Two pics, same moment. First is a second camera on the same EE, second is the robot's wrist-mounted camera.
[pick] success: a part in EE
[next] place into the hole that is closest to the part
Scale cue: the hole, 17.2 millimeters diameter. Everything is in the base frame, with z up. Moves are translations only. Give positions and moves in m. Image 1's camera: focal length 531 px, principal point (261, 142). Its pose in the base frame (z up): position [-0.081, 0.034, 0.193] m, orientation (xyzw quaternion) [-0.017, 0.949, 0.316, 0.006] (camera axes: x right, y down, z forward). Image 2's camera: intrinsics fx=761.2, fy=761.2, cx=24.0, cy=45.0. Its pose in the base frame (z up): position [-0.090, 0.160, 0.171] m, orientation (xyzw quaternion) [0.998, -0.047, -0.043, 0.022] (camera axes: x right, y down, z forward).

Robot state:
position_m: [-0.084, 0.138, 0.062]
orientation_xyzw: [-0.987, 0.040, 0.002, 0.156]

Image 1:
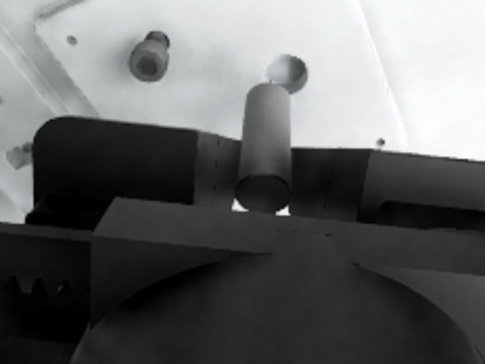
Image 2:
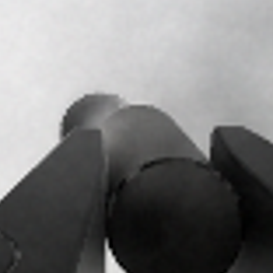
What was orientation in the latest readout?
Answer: [-0.987, 0.040, 0.002, 0.156]
